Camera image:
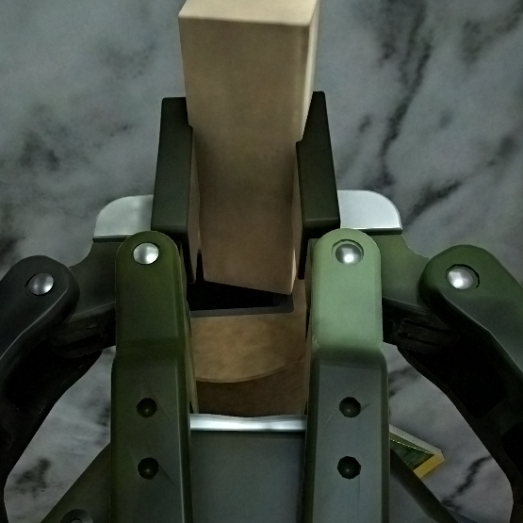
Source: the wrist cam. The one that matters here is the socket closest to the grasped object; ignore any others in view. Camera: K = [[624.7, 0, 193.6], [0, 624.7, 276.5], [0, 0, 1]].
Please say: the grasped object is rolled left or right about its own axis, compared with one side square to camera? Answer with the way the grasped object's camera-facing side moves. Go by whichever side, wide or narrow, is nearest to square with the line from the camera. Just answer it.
Left
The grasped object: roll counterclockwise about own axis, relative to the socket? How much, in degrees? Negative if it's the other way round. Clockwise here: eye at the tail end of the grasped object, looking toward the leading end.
-16.0
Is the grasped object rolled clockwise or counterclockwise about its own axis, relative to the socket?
Clockwise
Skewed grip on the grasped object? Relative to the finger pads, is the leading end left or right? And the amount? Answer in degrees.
0.2 degrees left
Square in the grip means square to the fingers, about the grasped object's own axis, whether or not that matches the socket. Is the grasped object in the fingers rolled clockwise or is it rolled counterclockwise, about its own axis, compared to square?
Clockwise
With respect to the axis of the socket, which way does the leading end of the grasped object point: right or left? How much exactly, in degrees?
0.2 degrees left
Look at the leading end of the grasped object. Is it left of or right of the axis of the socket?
Right
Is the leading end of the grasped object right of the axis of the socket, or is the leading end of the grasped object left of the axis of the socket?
Right
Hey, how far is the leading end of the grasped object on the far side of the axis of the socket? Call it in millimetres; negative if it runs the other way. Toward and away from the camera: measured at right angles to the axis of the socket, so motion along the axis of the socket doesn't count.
1.3
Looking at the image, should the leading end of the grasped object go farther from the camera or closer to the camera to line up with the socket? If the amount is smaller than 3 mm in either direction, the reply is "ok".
ok
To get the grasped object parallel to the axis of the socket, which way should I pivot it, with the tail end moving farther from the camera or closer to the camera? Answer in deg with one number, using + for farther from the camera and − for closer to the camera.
0.1
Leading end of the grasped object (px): x=252, y=268
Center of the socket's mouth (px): x=224, y=280
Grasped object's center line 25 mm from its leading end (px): x=251, y=203
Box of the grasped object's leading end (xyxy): [203, 243, 300, 296]
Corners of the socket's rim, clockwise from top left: x=172, y=256, x=274, y=250, x=280, y=306, x=171, y=311
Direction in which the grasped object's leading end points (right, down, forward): [0.08, 0.64, 0.76]
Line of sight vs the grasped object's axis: 40.9 degrees
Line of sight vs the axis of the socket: 40.0 degrees
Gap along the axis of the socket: 3.0 mm
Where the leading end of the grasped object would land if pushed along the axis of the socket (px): x=252, y=275
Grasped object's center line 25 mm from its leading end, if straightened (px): x=251, y=202
